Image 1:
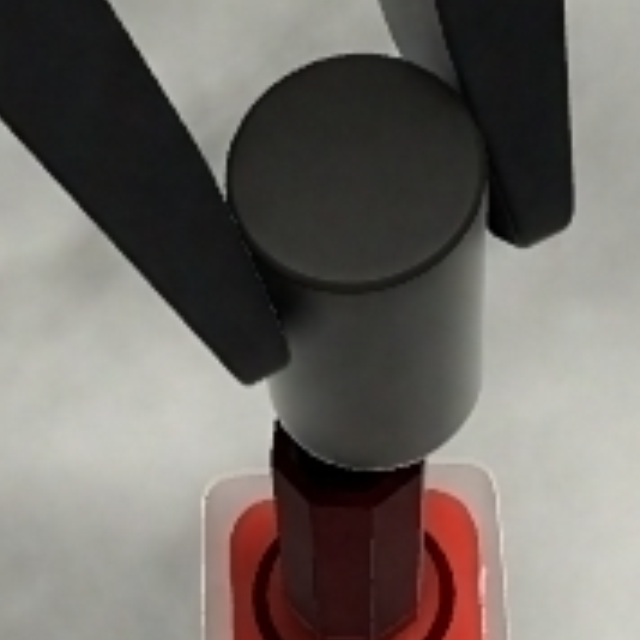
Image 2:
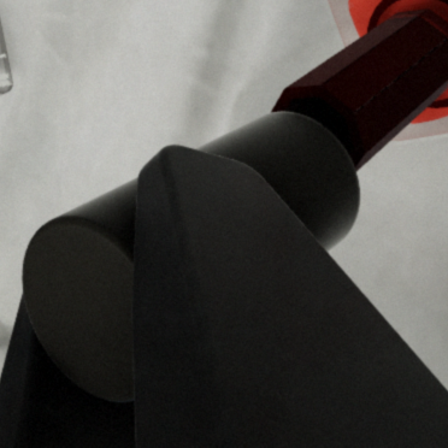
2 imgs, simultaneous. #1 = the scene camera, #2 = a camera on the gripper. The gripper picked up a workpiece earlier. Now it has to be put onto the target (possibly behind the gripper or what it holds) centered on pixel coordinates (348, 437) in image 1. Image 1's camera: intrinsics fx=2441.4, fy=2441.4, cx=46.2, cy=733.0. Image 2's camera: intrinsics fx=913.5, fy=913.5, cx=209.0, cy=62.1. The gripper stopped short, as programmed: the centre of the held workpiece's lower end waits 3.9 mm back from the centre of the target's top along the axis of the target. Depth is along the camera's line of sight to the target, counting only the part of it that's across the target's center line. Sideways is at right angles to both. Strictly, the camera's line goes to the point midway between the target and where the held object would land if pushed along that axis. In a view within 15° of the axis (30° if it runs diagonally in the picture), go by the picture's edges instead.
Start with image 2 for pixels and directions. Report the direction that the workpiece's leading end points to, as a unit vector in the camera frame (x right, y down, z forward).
[0.58, -0.22, 0.78]
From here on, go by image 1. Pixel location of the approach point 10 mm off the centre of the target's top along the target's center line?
[347, 378]
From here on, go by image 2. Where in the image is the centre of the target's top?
[315, 134]
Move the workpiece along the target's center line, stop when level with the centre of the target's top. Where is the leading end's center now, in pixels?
[311, 167]
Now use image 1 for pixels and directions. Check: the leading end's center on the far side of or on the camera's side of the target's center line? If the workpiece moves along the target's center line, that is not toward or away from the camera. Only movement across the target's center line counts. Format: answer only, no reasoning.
Far side
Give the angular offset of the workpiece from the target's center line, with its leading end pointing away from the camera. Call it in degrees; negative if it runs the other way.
6.0
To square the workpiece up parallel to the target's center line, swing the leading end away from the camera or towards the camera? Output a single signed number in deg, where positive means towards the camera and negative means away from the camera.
6.0
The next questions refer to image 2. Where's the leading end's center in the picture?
[295, 181]
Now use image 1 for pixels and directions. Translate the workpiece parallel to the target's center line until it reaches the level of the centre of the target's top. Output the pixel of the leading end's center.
[375, 392]
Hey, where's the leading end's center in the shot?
[374, 369]
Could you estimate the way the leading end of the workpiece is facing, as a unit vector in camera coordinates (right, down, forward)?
[0.17, 0.23, 0.96]
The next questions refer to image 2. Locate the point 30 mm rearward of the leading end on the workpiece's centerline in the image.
[123, 289]
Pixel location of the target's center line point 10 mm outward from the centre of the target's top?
[269, 170]
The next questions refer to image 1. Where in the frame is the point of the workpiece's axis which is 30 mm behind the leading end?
[357, 199]
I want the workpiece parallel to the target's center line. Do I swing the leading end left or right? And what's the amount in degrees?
Left, 2.1°
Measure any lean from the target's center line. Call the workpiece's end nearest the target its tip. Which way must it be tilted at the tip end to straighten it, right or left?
left
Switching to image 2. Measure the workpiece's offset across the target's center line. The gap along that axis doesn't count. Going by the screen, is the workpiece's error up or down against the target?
The error is down on the screen.
